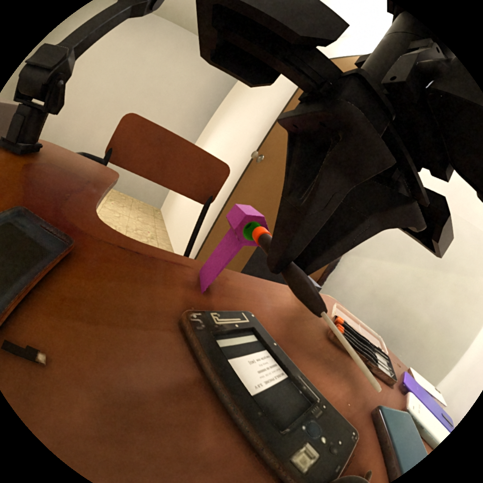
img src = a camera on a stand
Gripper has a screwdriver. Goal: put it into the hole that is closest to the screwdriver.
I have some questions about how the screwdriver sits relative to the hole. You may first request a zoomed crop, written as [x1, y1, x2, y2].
[210, 160, 310, 260]
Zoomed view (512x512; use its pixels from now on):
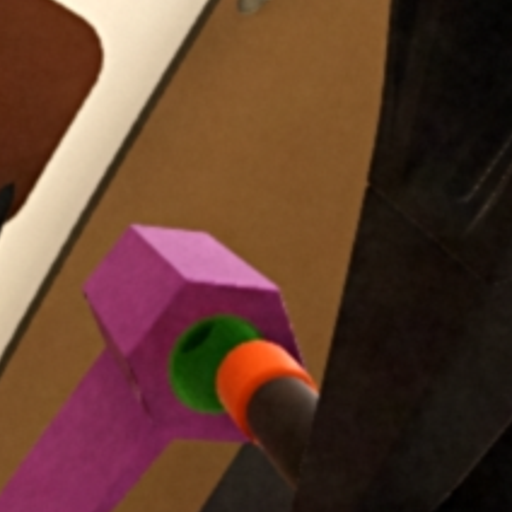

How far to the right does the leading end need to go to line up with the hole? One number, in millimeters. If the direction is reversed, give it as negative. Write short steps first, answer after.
Leading end at [252, 376], hole at [219, 365]
Gap along the axis ≈ 6.8 mm
Pushed straight in, it lands at [238, 360]
Its miss has a component of 18.8 px to the right
Scale that way ≈ 6.45 px/mm
Offset = 18.8 / 6.45 = 2.9 mm
Final answer: -2.9

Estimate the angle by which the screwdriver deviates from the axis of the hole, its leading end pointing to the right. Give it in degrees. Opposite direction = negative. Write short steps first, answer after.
Leading end at [252, 376]
20 mm back along its center line: [299, 433]
If it were straight, that would be at [302, 430]
The difference has a component of 3.0 px to the left
At about 7.46 px/mm, that's 3.0 / 7.46 = 0.4 mm
Its tail end leans asin(0.4 / 20) = 1° that way, so its leading end points to the right
Final answer: +1

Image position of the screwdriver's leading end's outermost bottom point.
[251, 413]

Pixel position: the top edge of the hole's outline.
[220, 319]

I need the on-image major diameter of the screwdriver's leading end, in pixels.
81

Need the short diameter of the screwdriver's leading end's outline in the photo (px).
71

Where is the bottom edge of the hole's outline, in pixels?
[218, 409]

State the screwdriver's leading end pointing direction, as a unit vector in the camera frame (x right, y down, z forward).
[-0.22, -0.40, 0.89]

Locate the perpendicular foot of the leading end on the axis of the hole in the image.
[233, 380]
